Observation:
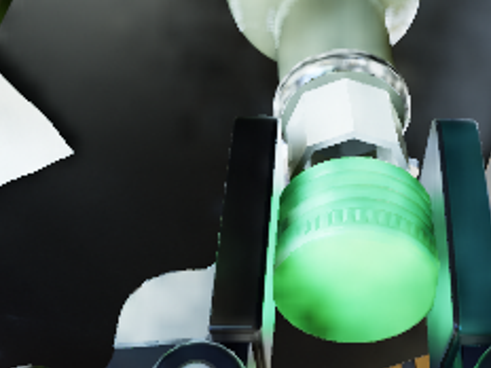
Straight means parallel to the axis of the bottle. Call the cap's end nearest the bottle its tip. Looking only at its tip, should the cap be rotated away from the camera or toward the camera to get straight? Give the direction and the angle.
Toward the camera, 7°
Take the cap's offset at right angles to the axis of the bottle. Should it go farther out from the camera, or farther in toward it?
Farther in toward the camera, 1.8 mm.
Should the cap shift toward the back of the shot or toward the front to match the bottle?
Toward the front
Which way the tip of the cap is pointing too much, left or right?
It points too much to the right.
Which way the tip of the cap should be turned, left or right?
It should be turned to the left.
